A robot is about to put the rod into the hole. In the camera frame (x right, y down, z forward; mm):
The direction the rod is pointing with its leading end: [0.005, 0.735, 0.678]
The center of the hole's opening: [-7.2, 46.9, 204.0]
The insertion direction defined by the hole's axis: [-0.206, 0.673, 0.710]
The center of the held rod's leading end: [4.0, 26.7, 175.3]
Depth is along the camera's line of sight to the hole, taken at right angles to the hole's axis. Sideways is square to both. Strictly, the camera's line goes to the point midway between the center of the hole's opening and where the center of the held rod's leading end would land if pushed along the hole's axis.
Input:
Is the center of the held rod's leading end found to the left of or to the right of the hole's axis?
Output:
Right
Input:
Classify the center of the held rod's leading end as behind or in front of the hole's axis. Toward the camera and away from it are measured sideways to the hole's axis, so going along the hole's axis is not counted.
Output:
In front
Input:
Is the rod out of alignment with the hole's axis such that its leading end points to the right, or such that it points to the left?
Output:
Right
